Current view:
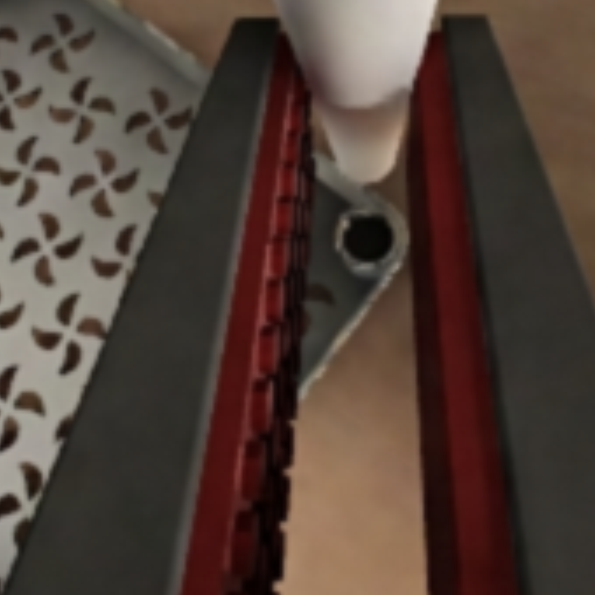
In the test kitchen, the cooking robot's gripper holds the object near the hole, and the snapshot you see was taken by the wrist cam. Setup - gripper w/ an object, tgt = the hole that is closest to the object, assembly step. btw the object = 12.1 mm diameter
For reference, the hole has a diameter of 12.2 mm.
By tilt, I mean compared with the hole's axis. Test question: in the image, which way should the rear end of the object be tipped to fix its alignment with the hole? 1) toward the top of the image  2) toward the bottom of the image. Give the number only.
1
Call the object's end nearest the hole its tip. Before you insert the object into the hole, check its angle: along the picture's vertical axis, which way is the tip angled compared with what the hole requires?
Up
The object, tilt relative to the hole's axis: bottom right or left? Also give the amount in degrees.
1° left
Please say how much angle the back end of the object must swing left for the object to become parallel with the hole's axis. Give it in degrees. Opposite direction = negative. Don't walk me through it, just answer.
1
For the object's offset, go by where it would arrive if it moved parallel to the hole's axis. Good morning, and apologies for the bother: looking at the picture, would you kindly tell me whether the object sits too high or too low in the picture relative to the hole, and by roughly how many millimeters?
Too high, by 12.0 mm
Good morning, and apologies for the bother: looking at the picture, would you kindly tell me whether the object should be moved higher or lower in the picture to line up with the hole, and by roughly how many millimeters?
Lower, by 12.0 mm
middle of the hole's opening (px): (367, 236)
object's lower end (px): (365, 153)
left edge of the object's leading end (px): (335, 154)
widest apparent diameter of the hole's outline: 51 px
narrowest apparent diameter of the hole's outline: 50 px
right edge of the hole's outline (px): (393, 235)
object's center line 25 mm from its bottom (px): (364, 133)
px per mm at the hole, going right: 4.1
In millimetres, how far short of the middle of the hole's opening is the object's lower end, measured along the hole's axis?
Unclear from nearly end-on: about 21 to 40 mm. A look from the side would help.
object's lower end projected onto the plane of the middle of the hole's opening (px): (369, 187)
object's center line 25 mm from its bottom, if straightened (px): (360, 117)
